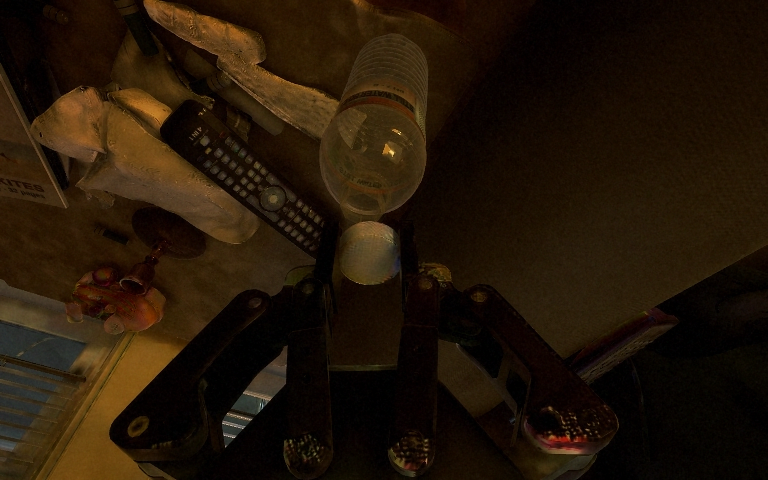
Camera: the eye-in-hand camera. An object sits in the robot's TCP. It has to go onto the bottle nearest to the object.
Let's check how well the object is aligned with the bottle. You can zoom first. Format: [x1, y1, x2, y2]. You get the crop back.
[330, 140, 500, 310]
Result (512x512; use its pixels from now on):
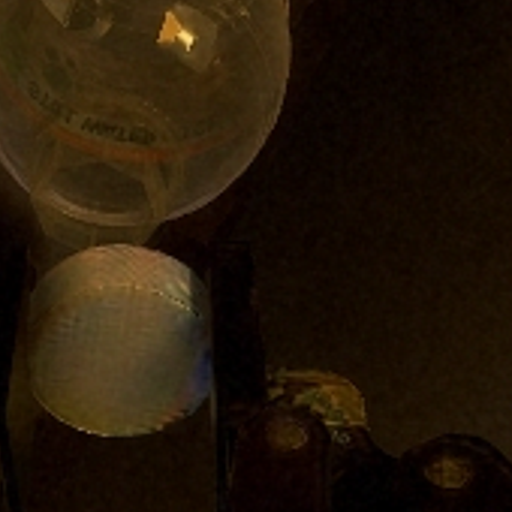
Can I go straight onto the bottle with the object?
No. Swing the object's rear end 5 degrees left and 9 degrees away from the camera, pivoting on its leading end. Move the object 7.7 mm left and 8.1 mm away from the camera. Then push it straight on.
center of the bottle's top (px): [96, 208]
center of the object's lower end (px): [121, 323]
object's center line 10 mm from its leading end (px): [120, 365]
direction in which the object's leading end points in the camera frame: [-0.01, -0.59, 0.81]
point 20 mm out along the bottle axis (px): [79, 286]
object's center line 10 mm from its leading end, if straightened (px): [112, 372]
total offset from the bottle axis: 11.2 mm
